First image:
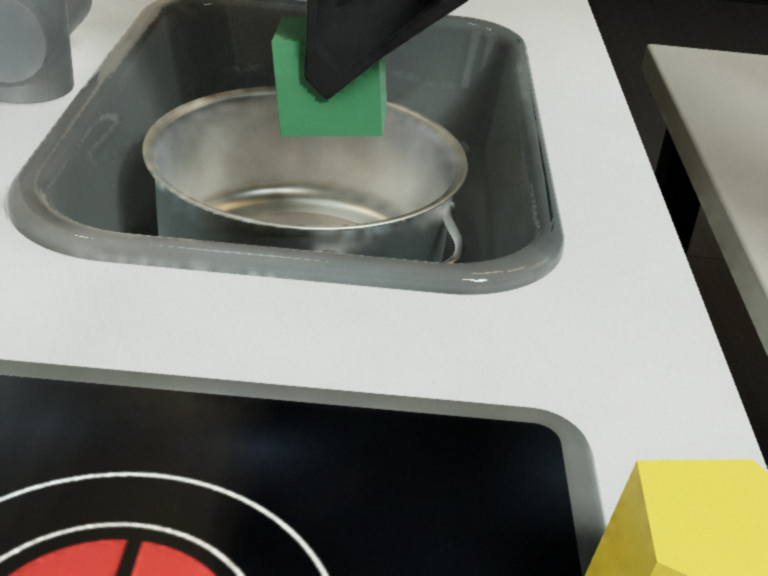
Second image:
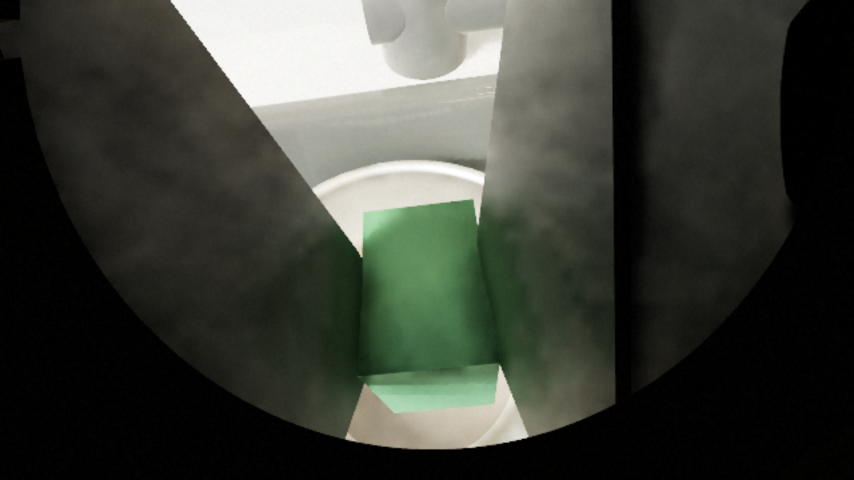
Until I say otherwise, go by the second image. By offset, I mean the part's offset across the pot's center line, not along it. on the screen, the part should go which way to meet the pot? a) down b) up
b

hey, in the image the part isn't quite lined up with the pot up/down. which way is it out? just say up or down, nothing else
down

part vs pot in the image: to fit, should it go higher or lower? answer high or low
high

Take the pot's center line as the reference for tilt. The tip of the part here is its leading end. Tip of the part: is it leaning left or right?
Right.

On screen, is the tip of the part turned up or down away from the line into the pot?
down

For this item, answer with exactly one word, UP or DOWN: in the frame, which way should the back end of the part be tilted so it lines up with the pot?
DOWN

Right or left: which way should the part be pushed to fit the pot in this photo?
It should be pushed to the left.

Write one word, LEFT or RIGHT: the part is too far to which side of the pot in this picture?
RIGHT

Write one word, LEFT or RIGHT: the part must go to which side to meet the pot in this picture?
LEFT
